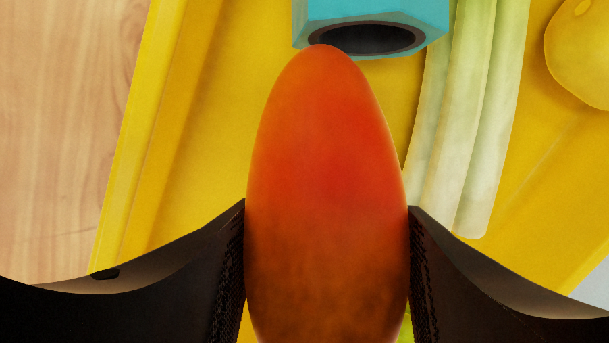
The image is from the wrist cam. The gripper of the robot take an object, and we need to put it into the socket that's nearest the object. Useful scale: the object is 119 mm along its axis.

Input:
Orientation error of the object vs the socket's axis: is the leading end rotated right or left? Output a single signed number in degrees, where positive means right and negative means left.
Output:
-1

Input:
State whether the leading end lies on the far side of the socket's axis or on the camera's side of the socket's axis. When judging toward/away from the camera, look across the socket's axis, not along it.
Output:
Camera's side

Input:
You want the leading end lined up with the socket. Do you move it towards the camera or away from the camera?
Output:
Away

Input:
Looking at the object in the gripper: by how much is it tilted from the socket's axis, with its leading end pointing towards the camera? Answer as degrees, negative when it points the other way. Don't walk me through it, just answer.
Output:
-11

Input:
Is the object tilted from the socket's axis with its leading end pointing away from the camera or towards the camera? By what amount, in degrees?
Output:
Away, 11°
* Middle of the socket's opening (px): (366, 40)
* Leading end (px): (321, 47)
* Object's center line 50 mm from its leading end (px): (323, 183)
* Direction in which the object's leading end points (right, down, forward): [-0.02, -0.98, 0.18]
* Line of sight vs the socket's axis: 72°
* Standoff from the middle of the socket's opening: 3.9 mm
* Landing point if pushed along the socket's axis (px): (321, 36)
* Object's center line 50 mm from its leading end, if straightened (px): (322, 186)
